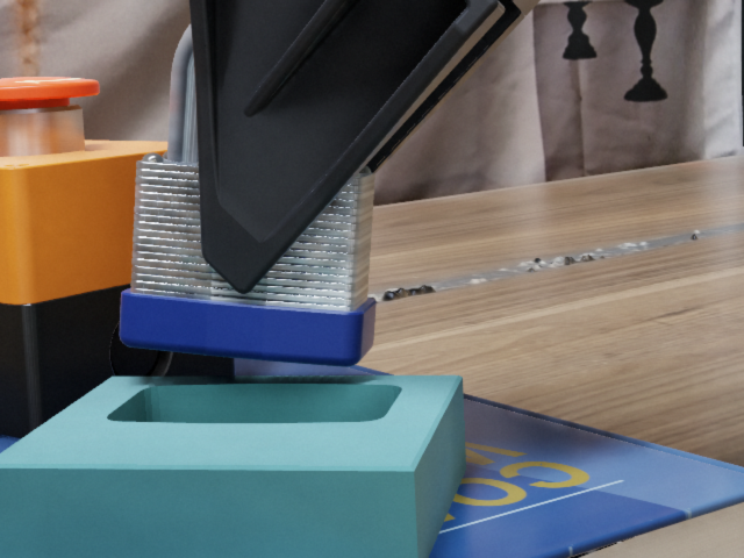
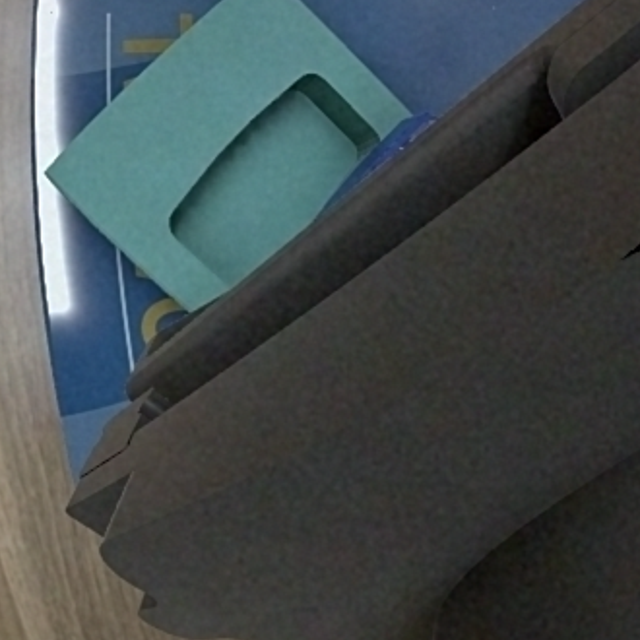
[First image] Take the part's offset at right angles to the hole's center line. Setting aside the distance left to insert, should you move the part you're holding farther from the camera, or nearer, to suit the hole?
Nearer
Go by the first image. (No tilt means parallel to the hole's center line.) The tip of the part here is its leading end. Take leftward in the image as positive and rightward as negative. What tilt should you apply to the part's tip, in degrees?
-7°
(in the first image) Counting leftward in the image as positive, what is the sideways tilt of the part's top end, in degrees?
-7°
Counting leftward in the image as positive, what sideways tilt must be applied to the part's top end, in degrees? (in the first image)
7°
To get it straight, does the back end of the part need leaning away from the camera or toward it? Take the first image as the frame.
Toward the camera
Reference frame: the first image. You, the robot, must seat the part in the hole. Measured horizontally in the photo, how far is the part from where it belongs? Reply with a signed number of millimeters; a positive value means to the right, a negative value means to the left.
-1.1 mm
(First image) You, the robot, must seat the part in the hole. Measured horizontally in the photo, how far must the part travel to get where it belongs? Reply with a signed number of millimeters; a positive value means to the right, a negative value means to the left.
+1.1 mm
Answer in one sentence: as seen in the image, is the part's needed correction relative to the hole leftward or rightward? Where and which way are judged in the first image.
Its needed correction is rightward.
